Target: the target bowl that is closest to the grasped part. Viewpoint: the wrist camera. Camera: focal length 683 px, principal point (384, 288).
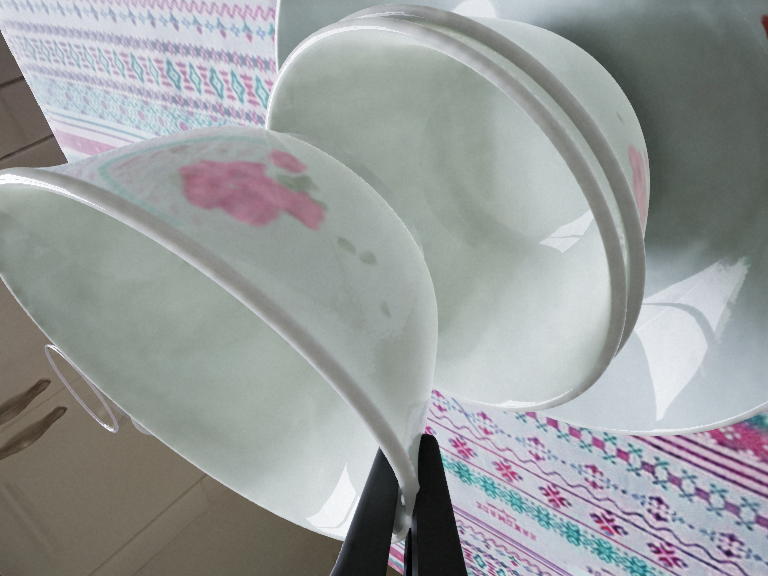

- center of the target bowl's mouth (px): (414, 240)
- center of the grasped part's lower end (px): (329, 225)
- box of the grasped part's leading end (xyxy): [241, 132, 423, 302]
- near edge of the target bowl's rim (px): (553, 146)
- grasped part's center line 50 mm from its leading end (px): (199, 375)
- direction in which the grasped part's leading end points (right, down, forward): [0.50, -0.68, 0.53]
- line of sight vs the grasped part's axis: 56°
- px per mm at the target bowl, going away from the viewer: 2.4
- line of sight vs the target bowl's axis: 53°
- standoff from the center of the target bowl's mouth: 11.3 mm

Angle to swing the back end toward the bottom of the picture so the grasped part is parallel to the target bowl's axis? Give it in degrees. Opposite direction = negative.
-11

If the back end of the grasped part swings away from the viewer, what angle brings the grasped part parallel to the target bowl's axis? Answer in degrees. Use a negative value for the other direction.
+1

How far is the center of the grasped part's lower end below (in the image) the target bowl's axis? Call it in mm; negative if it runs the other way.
-16.1

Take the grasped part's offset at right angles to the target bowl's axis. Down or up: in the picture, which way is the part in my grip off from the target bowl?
up

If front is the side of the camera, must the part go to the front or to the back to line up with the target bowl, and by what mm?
To the front, 9.0 mm.

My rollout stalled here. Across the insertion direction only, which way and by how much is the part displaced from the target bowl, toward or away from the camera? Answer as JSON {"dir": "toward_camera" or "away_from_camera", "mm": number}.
{"dir": "away_from_camera", "mm": 9.0}
